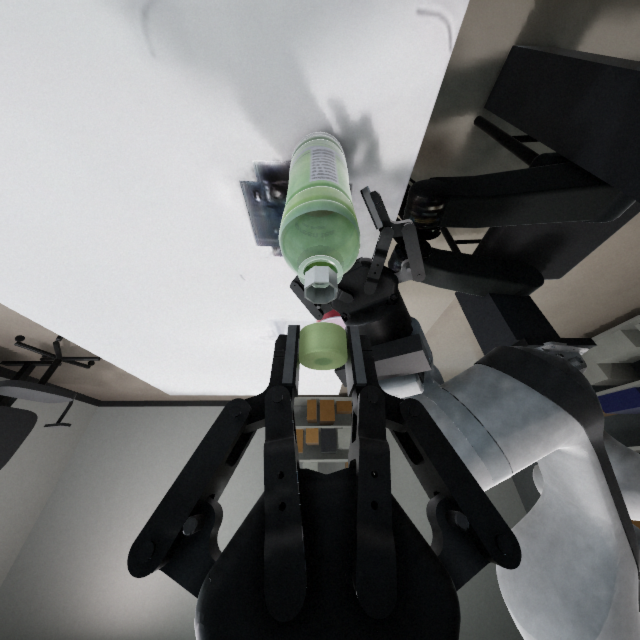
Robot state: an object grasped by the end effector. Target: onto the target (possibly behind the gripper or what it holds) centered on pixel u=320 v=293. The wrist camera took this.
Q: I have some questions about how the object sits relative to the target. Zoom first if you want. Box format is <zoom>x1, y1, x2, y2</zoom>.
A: <zoom>250, 250, 390, 390</zoom>
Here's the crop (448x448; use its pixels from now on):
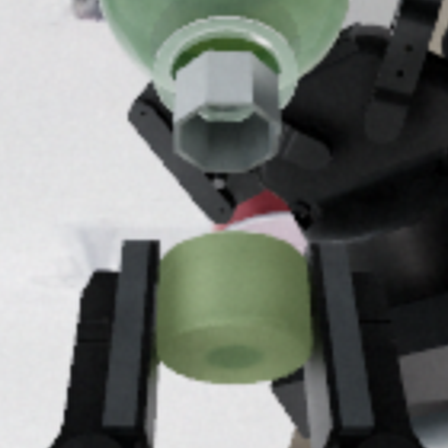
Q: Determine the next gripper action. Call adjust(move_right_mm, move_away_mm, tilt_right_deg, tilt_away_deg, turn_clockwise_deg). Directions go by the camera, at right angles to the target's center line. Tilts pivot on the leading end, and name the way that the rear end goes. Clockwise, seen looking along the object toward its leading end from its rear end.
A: adjust(-0.8, -6.7, 0, 0, 0)
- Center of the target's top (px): (226, 139)
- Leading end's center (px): (232, 271)
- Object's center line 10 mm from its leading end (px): (233, 317)
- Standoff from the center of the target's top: 29 mm
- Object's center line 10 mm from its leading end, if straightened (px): (233, 317)
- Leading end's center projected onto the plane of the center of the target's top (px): (230, 159)
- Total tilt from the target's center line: 0.3°
